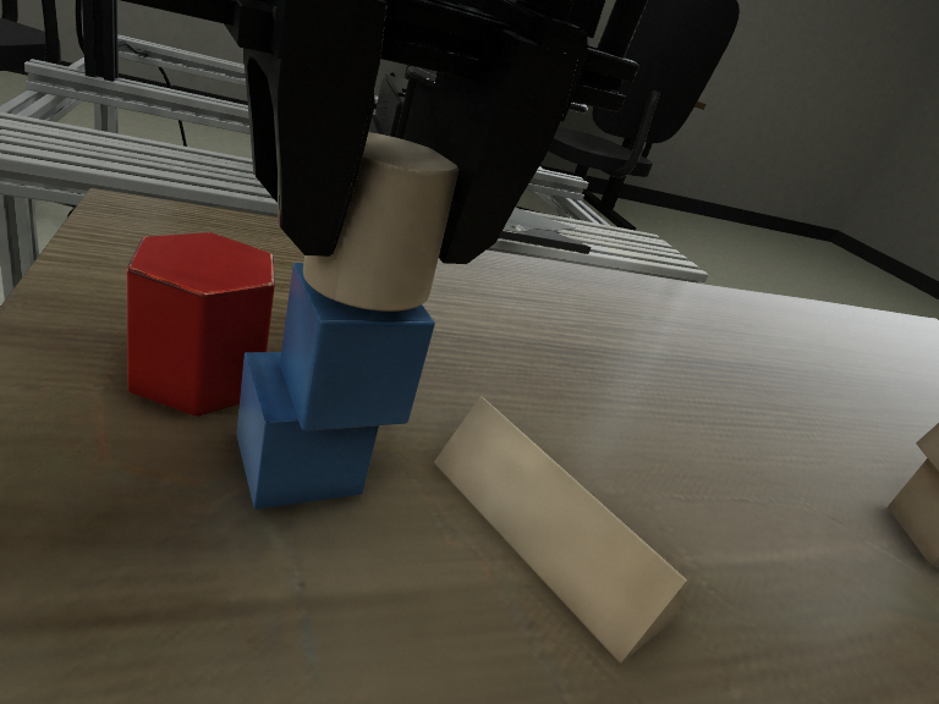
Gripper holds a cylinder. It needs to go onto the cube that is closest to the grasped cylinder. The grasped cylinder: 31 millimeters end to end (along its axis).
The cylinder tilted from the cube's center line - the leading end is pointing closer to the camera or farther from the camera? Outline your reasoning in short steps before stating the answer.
Leading end at (367,283)
30 mm back along its center line: (391,152)
If it were straight, that would be at (393,153)
The difference has a component of 0.9 px farther from the camera
At about 1.13 px/mm, that's 0.9 / 1.13 = 0.8 mm
Its top leans asin(0.8 / 30) = 2° that way, so its leading end points closer to the camera
Answer: closer
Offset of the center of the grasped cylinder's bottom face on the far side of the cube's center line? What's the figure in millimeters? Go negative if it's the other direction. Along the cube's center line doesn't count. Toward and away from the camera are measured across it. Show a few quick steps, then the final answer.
Leading end at (367,283), cube at (362,291)
Gap along the axis ≈ 3.1 mm
Pushed straight on, it lands at (365,295)
Its miss has a component of 3.5 px closer to the camera
Scale that way ≈ 1.86 px/mm
Offset = 3.5 / 1.86 = 1.9 mm
Answer: -1.9
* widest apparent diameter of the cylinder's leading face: 129 px
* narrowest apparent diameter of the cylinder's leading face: 50 px
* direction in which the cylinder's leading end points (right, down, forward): [-0.24, 0.86, 0.46]
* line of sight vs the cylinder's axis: 67°
